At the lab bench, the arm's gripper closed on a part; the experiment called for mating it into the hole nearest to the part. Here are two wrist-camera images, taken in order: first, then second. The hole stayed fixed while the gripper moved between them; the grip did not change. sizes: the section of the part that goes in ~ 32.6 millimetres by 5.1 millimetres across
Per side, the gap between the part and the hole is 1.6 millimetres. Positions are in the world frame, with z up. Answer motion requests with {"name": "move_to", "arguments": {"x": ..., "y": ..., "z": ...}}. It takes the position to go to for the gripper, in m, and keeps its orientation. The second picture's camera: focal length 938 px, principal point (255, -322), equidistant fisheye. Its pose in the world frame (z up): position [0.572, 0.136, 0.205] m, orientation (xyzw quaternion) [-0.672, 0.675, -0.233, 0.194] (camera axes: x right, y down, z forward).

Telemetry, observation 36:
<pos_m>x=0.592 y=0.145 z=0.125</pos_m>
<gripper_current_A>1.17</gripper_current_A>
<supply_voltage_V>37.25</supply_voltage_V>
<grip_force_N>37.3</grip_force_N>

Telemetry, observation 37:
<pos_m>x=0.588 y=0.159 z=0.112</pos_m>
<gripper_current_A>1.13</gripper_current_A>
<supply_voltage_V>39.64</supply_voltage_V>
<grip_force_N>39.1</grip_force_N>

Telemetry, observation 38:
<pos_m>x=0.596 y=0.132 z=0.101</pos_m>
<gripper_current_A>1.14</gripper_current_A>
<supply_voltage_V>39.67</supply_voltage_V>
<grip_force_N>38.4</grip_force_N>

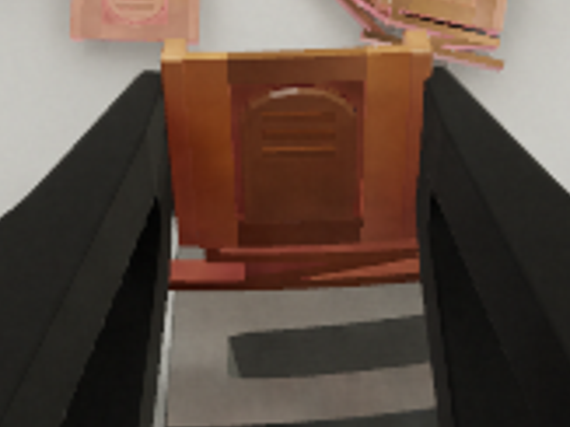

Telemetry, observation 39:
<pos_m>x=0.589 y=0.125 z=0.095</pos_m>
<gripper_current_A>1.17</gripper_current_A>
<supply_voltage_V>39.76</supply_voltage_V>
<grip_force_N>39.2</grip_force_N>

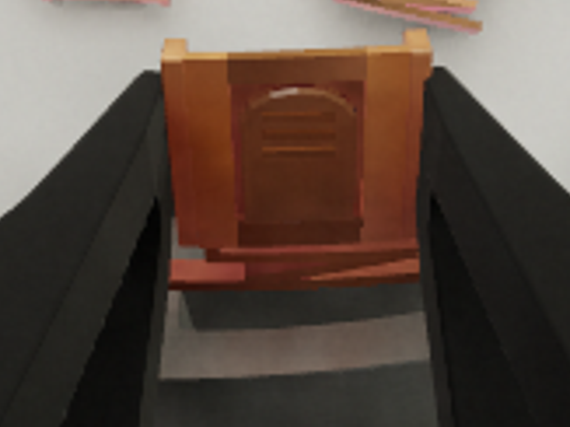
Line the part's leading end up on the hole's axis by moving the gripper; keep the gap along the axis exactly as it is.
{"name": "move_to", "arguments": {"x": 0.589, "y": 0.123, "z": 0.095}}
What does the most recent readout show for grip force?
39.2 N
